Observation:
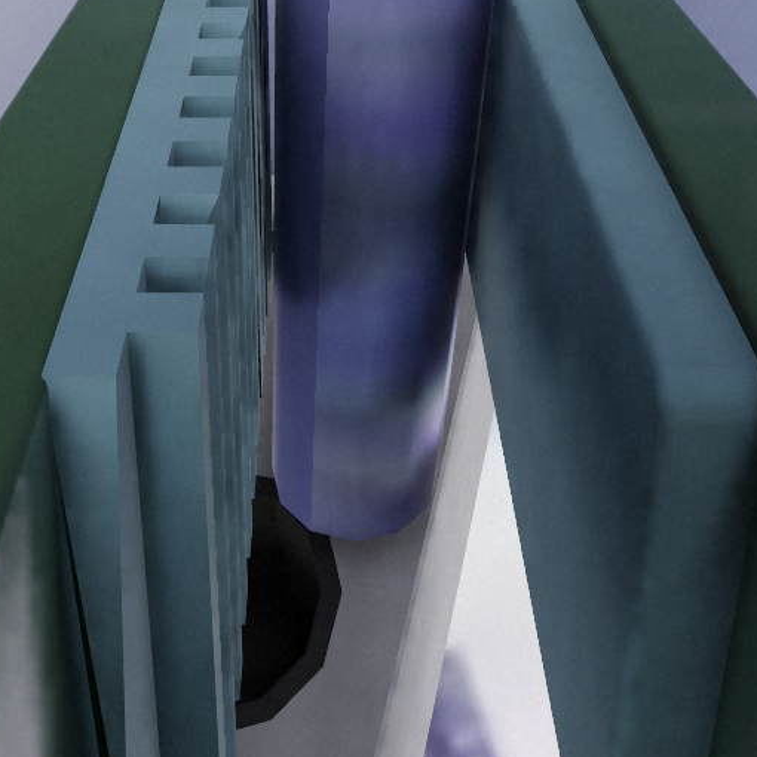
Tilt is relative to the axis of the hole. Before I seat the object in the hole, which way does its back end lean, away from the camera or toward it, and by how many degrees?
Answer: Away from the camera, by 7 degrees.
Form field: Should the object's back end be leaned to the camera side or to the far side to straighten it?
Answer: The back end should be leaned 7° to the camera side.
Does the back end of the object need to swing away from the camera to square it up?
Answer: No
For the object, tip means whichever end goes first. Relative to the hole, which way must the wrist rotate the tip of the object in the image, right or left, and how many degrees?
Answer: Right, 8 degrees
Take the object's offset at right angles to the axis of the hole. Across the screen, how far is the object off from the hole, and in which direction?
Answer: 12.2 mm to the right
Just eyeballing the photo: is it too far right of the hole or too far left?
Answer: It's too far right.
